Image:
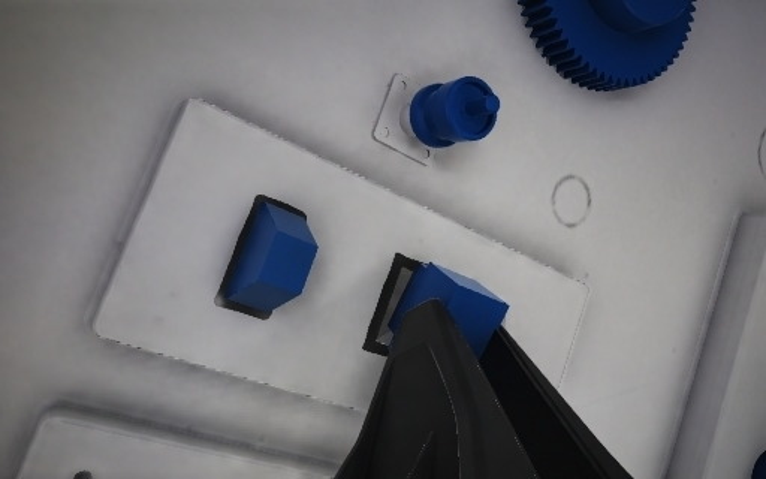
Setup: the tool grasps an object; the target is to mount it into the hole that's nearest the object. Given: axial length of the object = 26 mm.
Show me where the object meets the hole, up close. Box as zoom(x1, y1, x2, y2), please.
zoom(340, 220, 500, 380)
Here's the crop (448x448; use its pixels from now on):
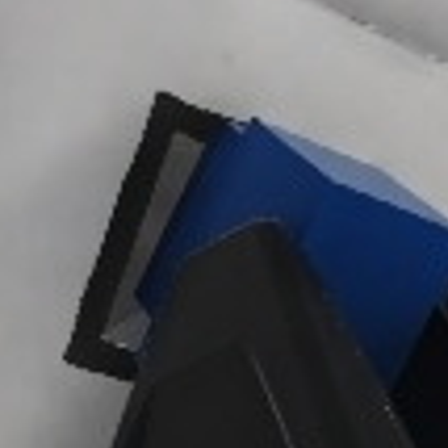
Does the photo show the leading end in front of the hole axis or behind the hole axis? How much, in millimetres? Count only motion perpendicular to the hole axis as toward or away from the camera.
0 mm
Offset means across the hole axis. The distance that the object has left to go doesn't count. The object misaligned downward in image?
No
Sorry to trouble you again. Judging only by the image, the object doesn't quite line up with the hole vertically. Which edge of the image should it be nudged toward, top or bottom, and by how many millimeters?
Bottom, 3 mm
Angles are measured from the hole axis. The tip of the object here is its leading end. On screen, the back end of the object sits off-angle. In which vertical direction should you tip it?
Up
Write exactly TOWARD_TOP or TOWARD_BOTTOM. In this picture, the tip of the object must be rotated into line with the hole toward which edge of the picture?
TOWARD_BOTTOM
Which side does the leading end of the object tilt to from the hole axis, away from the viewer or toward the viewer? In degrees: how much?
8 degrees away
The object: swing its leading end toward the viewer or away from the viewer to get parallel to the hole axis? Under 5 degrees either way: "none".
toward
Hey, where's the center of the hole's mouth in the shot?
[186, 252]
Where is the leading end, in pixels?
[216, 221]
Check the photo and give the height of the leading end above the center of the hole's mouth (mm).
3
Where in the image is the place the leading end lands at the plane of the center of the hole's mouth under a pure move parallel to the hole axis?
[199, 217]
